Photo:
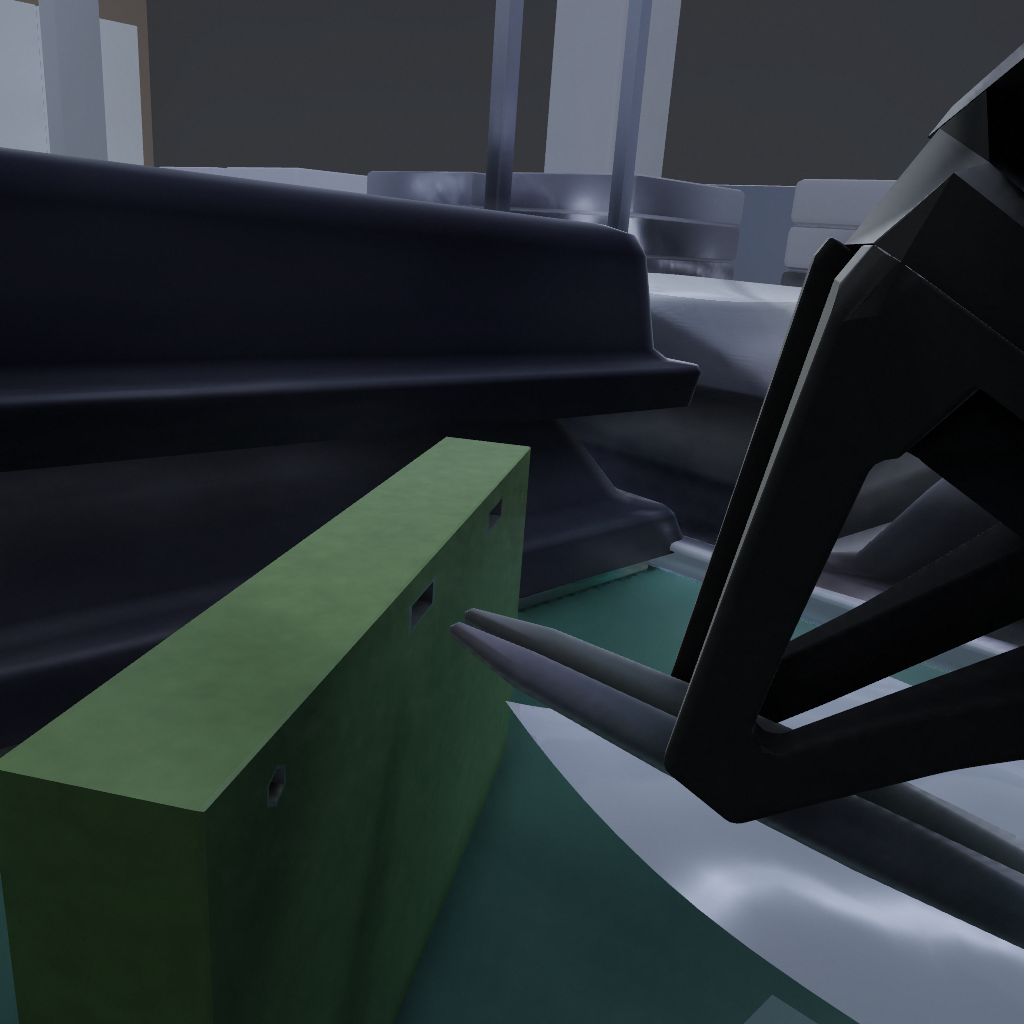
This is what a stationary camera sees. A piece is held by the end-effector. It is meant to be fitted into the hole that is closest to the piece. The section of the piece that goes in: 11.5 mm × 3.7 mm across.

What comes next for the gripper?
Swing the piece's tail end 16° up in the image and 3° toward the camera, pivoting on its leading end. Turn it 8° clockwise, as seen from its tail end. Move the piece 1.6 mm up in the image and 3.5 mm away from the camera. Then slide it straight in.
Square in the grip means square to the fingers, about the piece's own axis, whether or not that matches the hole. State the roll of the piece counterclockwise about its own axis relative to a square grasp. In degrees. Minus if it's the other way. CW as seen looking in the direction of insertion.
+7
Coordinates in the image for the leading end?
(455, 619)
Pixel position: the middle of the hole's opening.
(422, 604)
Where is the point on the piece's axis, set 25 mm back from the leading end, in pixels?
(589, 684)
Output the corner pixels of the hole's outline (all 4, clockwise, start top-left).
(433, 580), (432, 603), (411, 630), (411, 606)
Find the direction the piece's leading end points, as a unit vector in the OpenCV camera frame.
[-0.90, -0.41, 0.15]
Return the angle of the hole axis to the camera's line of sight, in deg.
75
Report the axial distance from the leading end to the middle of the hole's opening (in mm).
7.1
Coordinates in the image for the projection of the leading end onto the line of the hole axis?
(461, 610)
